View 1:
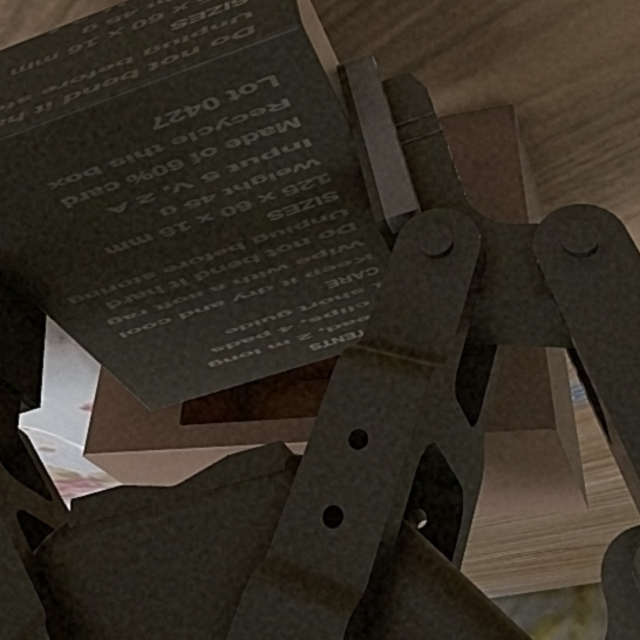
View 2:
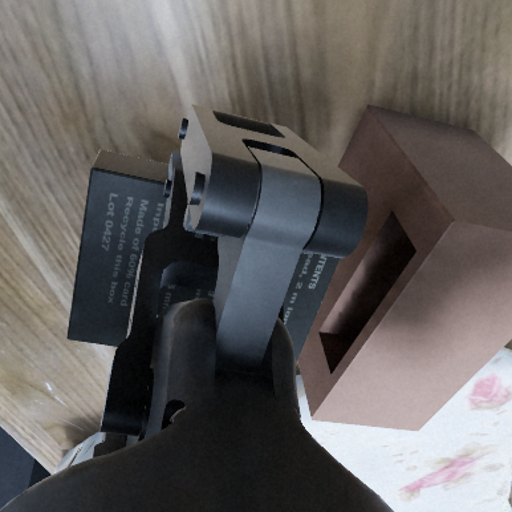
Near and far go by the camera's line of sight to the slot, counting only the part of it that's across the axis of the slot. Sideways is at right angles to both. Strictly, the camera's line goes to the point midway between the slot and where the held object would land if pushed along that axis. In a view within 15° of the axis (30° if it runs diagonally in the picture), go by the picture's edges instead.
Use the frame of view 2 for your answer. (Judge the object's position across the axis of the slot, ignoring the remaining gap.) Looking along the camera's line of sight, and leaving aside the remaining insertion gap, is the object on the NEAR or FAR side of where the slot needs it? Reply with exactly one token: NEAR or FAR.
FAR
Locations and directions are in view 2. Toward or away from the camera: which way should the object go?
Toward the camera
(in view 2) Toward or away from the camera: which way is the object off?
Away from the camera
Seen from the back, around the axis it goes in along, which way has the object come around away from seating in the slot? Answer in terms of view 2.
Counterclockwise
